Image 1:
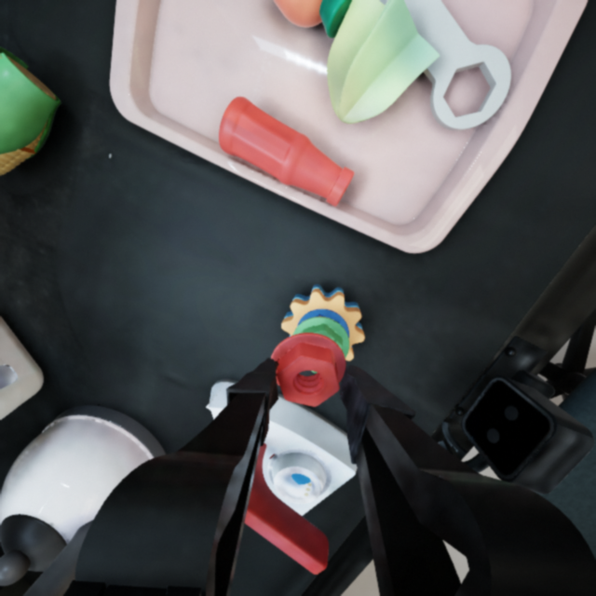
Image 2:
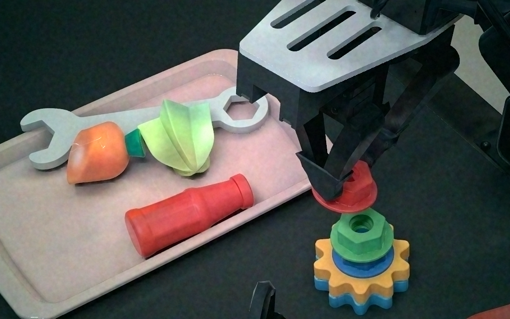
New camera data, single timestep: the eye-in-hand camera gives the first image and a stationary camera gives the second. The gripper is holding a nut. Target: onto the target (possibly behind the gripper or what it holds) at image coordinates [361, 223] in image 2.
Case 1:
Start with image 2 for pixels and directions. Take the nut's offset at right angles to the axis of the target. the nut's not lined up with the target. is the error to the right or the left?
to the left
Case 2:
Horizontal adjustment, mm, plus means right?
9 mm
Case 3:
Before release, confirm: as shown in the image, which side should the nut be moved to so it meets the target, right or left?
Right
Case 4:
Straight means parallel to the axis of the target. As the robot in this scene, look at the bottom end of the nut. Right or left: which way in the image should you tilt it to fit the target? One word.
right
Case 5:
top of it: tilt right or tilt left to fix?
left
